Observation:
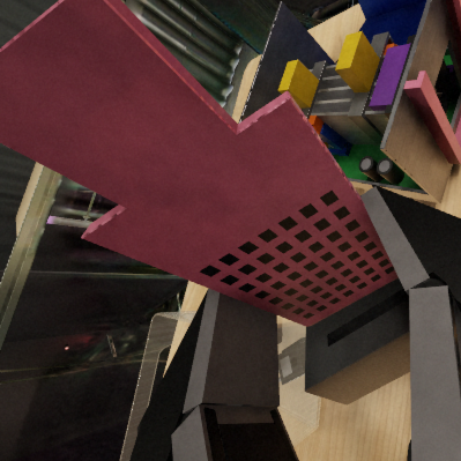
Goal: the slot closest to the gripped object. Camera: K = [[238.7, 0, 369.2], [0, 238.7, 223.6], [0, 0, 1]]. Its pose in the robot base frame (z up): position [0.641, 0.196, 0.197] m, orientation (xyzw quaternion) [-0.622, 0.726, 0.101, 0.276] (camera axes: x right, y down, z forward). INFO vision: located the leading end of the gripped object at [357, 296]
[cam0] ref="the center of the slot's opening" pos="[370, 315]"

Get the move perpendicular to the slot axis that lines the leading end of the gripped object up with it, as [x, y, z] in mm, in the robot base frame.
[-1.4, 4.6, 0.4]

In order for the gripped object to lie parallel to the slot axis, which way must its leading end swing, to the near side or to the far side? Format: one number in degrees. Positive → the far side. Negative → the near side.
-14

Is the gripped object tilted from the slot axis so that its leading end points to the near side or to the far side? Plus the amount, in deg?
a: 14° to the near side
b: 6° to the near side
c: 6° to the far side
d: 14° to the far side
d

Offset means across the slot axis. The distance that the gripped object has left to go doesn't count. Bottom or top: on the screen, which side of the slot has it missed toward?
top

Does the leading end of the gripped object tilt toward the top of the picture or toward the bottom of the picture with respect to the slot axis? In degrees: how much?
up, 1°

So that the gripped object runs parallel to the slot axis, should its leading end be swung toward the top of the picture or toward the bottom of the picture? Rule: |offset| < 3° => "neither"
neither

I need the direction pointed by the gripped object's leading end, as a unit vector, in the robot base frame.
[-0.36, 0.13, -0.93]

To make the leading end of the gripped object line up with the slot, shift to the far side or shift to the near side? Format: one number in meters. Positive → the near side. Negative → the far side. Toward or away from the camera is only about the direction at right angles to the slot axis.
-0.0032

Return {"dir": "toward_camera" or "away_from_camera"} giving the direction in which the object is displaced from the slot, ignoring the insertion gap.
{"dir": "toward_camera"}

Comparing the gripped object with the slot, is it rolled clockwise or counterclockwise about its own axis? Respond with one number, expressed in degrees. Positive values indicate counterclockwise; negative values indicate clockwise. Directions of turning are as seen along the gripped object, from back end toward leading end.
1
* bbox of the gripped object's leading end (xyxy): [309, 265, 409, 327]
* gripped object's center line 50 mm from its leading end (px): [290, 246]
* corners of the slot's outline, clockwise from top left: [327, 334], [414, 281], [419, 292], [327, 347]
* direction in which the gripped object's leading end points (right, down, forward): [0.41, 0.55, 0.73]
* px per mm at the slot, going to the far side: 1.4
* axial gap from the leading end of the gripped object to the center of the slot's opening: 0.0179 m
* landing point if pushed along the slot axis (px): [377, 311]
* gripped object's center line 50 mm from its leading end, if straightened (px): [277, 234]
